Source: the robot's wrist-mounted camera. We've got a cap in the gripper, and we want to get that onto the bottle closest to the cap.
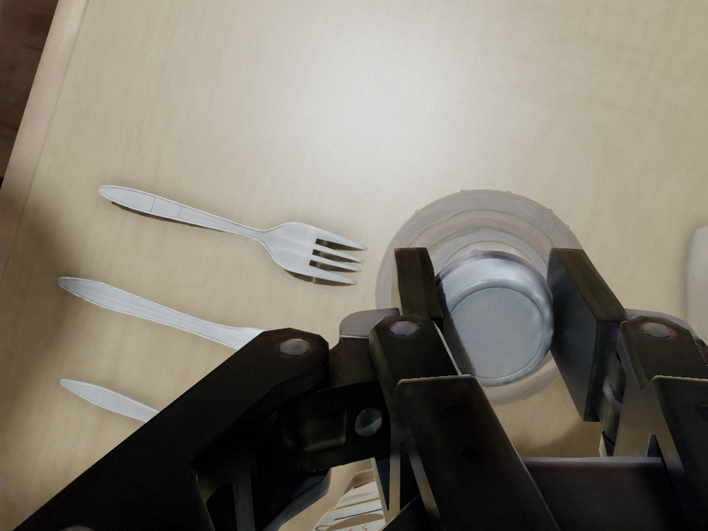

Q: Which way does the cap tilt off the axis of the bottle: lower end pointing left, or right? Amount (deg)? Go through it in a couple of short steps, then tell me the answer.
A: Lower end at [486, 313]
10 mm back along its center line: [493, 331]
If it were straight, that would be at [487, 313]
The difference has a component of 5.9 px right
At about 4.77 px/mm, that's 5.9 / 4.77 = 1.2 mm
Its back end leans asin(1.2 / 10) = 7° that way, so its lower end points left
So: left, 7°
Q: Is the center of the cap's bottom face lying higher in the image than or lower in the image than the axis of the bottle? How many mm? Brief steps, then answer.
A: Lower end at [486, 313], bottle at [487, 293]
Gap along the axis ≈ 7.4 mm
Pushed straight on, it lands at [486, 313]
Its miss has a component of 19.4 px down in the image
Scale that way ≈ 4.24 px/mm
Offset = 19.4 / 4.24 = 4.6 mm
So: lower, 4.6 mm
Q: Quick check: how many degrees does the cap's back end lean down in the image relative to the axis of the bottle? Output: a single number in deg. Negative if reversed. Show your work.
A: Lower end at [486, 313]
10 mm back along its center line: [493, 331]
If it were straight, that would be at [487, 313]
The difference has a component of 17.9 px down in the image
At about 4.7 px/mm, that's 17.9 / 4.7 = 3.8 mm
Its back end leans asin(3.8 / 10) = 22° that way, so its lower end points up in the image
So: 22
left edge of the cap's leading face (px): [419, 316]
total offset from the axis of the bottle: 4.6 mm
